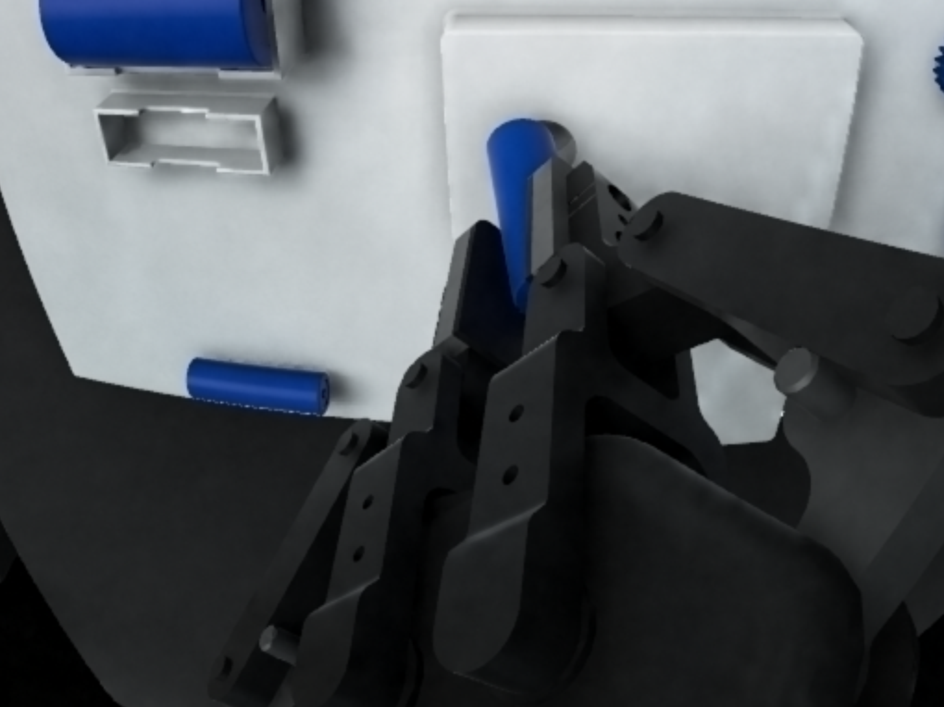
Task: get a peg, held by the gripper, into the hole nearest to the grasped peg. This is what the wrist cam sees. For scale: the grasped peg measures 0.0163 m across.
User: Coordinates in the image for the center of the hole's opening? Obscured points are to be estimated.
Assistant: (542, 150)
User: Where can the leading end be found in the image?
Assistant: (519, 144)
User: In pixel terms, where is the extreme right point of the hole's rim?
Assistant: (576, 152)
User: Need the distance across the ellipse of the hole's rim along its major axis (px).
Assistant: 67 px
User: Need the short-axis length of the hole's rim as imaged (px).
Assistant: 58 px
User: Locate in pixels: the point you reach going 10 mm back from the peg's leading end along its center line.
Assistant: (525, 170)
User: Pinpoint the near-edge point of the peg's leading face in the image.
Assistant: (521, 117)
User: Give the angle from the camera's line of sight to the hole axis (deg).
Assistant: 28°
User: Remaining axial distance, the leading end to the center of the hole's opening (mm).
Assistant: 5.6 mm
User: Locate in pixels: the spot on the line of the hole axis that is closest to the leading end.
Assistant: (542, 161)
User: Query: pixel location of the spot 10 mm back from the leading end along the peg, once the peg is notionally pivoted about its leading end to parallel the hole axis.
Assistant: (518, 165)
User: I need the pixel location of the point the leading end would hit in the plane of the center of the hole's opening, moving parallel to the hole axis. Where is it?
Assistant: (520, 134)
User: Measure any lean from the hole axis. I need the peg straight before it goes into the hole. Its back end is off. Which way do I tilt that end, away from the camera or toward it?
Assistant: Toward the camera.
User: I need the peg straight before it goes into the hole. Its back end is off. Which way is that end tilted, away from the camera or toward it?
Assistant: Away from the camera.
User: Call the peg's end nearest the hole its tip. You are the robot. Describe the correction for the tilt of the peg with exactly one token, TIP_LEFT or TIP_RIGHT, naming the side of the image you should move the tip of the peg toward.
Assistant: TIP_RIGHT
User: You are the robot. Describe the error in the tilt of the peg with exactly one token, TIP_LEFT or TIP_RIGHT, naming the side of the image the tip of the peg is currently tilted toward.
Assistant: TIP_LEFT
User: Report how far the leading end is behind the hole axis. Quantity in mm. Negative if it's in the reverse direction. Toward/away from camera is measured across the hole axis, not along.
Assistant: -4.4
